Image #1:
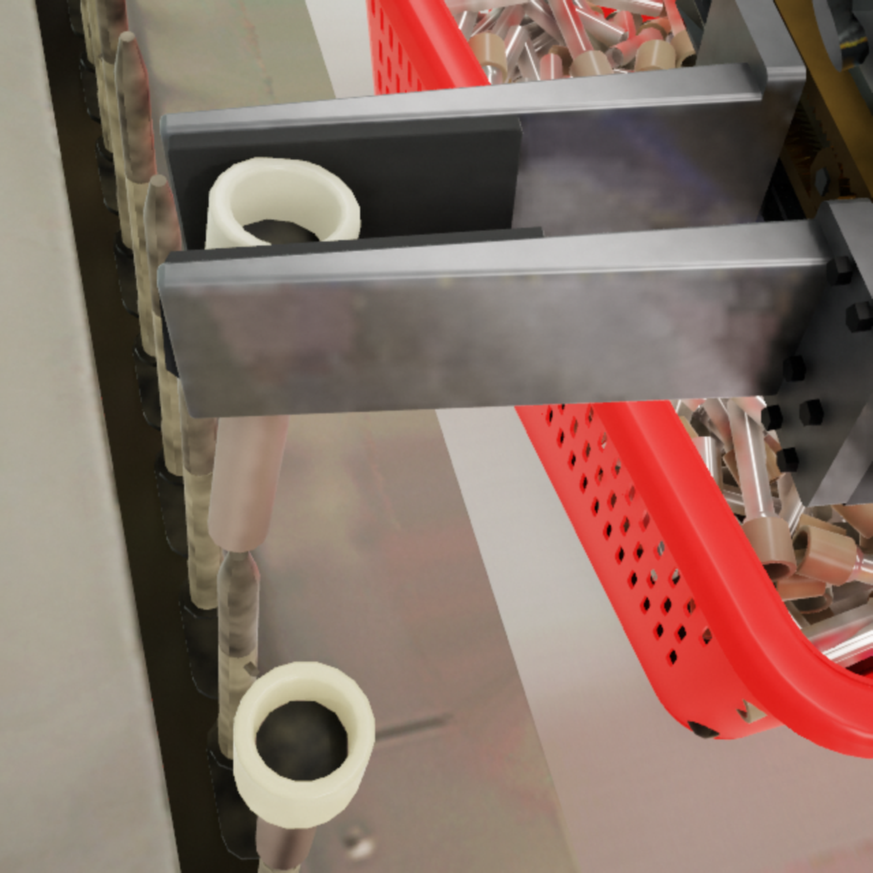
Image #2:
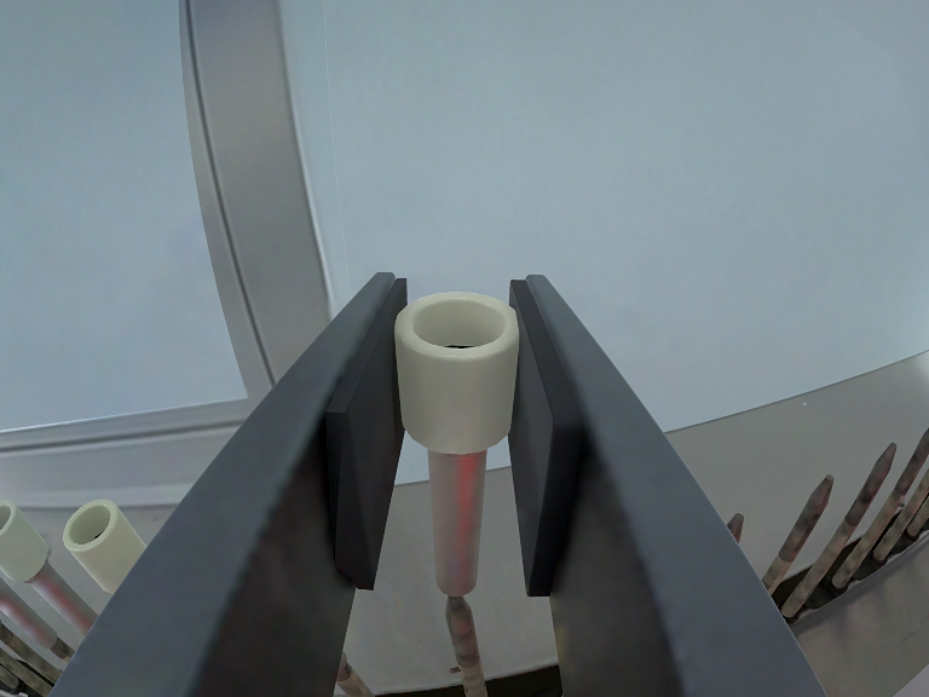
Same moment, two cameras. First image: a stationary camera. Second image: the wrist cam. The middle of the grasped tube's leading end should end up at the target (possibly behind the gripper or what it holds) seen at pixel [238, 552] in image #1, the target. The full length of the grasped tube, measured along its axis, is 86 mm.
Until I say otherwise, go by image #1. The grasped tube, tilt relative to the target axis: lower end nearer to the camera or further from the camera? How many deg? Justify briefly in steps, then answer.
Lower end at (238, 526)
50 mm back along its center line: (261, 368)
If it were straight, that would be at (239, 393)
The difference has a component of 27.1 px further from the camera
At about 5.14 px/mm, that's 27.1 / 5.14 = 5.3 mm
Its rear end leans asin(5.3 / 50) = 6° that way, so its lower end points nearer to the camera
Answer: nearer, 6°

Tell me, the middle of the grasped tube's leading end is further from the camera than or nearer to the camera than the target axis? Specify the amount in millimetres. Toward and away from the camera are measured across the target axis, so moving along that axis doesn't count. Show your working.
Image #1: lower end at (238, 526), target at (238, 552)
Image #2: lower end at (456, 578), target at (454, 594)
Let g be the gap along the axis, d the offset away from image #1's camera, and s the offset to the right in image #1
s ≈ -0.1 mm
In image #1 it looks 5.2 mm out along the axis: 0.41 g + 0.91 d = 5.2
In image #2 it looks 4.5 mm out along the axis: 0.51 g - 0.19 d - 0.83 s = 4.5
Solving: g = 9.2 mm, d = 1.6 mm
Answer: further, 1.6 mm
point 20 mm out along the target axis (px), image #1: (239, 509)
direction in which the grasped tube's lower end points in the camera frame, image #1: [-0.21, 0.59, 0.78]
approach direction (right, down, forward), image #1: [-0.15, 0.50, 0.85]
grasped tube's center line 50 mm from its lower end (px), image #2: (457, 468)
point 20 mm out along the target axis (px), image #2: (446, 558)
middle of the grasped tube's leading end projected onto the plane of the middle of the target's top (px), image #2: (459, 594)
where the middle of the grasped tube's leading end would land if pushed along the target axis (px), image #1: (238, 545)

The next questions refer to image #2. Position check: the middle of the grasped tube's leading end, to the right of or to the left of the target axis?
right

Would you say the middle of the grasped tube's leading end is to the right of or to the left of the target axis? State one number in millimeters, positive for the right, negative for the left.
1.5
